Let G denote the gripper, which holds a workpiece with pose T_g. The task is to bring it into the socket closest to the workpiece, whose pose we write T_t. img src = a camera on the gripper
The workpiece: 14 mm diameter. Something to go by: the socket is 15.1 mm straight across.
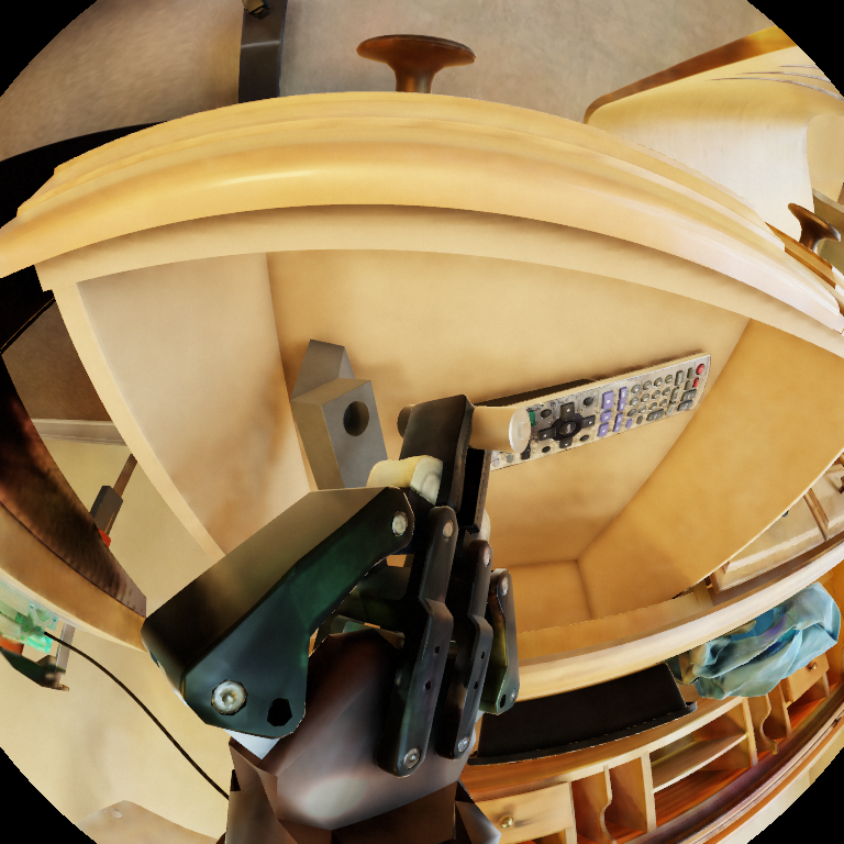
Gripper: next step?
Tilt the workpiece's rear end 4° down in the image and 8° away from the camera, pivoting on its leading end. Shift the workpiece 1.9 mm down in the image and 3.3 mm toward the camera. Then guide it straight in.
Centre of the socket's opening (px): [356, 418]
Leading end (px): [409, 423]
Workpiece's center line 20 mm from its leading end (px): [450, 425]
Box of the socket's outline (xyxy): [343, 400, 369, 436]
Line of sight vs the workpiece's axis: 45°
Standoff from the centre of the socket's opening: 25.9 mm
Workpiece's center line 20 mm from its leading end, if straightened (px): [454, 430]
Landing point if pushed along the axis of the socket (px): [362, 415]
